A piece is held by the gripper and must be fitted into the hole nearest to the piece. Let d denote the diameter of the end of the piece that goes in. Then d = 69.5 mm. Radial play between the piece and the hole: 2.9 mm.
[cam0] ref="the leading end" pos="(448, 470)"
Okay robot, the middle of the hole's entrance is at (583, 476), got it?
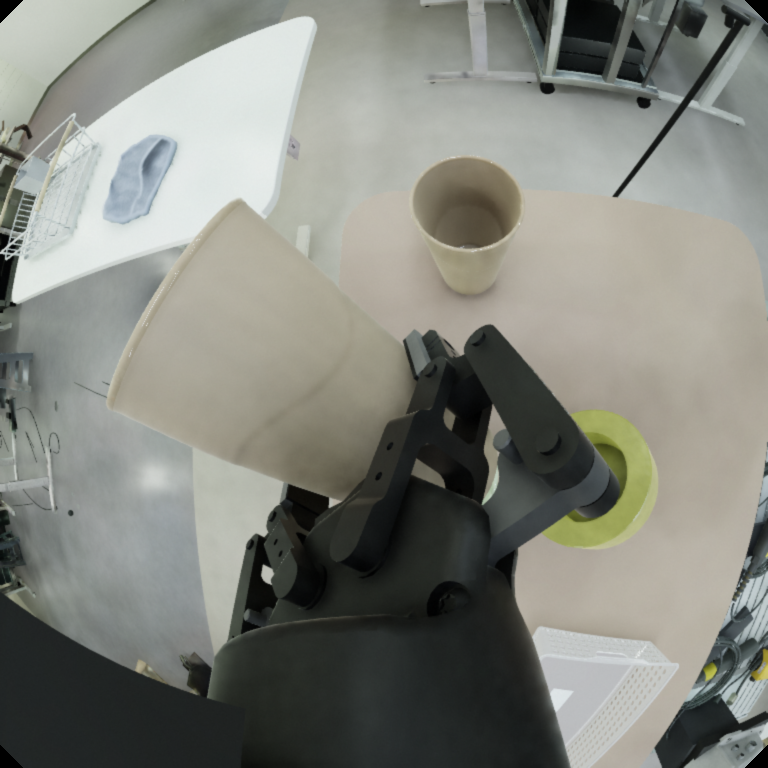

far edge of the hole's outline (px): (548, 460)
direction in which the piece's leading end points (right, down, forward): [0.70, 0.49, 0.51]
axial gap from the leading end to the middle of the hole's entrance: 138 mm
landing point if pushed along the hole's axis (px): (545, 506)
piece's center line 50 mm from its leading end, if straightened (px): (381, 443)

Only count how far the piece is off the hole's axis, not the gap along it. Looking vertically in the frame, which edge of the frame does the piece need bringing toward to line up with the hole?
The top edge

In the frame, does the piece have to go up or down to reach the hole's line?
It has to go up in the frame.

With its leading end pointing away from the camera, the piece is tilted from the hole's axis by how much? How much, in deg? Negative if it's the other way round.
-2.9

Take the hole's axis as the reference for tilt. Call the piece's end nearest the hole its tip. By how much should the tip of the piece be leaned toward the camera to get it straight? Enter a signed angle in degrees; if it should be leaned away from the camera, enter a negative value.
-2.9°

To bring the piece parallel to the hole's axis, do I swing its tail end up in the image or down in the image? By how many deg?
down, 5.1°

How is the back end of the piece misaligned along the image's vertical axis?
Tilted up

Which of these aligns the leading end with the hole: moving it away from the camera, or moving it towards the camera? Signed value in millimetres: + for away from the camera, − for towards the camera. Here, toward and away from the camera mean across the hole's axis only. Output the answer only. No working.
-19

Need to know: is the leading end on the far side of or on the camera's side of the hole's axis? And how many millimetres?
far side, 19 mm
